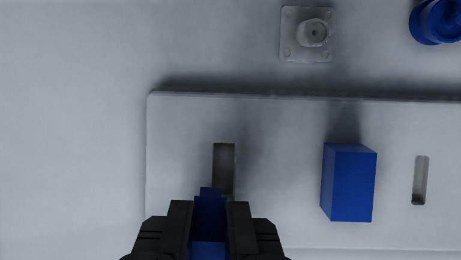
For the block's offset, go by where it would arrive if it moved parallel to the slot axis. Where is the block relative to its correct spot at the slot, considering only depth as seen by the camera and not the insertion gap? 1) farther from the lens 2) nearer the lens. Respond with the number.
1

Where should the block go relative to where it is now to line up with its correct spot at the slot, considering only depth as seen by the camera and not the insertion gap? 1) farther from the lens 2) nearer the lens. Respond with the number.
2

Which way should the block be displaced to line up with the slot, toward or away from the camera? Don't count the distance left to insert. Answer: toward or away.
toward

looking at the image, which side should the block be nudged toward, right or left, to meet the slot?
right

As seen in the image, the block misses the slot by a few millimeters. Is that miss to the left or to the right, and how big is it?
To the left, 5 mm

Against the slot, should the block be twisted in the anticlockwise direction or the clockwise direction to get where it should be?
anticlockwise

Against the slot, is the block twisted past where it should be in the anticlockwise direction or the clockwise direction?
clockwise

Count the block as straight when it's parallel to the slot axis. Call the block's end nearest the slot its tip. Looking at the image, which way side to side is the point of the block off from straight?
Right

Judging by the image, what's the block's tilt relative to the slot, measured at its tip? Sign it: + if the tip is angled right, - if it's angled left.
2°

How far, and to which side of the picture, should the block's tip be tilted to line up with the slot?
2° to the left

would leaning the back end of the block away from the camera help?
no
